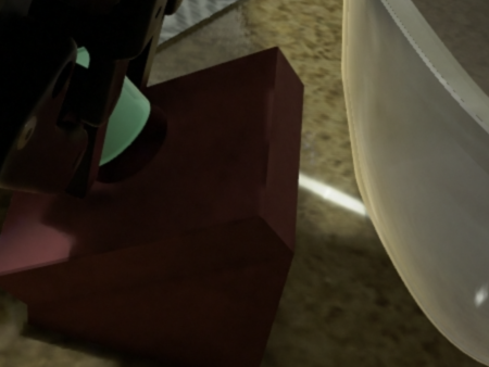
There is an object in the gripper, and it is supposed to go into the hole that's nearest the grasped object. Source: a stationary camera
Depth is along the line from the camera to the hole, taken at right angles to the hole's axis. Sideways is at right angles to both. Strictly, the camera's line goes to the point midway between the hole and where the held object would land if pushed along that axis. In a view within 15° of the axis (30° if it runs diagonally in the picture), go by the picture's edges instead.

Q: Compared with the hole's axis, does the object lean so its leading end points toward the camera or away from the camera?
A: Toward

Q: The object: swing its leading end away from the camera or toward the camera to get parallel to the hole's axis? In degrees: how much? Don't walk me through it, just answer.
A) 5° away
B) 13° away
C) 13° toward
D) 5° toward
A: B

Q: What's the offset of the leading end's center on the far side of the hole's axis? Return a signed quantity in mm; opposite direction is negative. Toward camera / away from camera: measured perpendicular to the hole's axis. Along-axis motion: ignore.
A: -3.3

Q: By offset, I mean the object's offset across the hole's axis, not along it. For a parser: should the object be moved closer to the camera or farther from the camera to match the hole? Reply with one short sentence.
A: It should be moved farther from the camera.
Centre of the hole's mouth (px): (126, 142)
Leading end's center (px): (115, 133)
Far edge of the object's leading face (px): (102, 120)
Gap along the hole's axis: 7.0 mm
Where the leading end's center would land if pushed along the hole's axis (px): (130, 148)
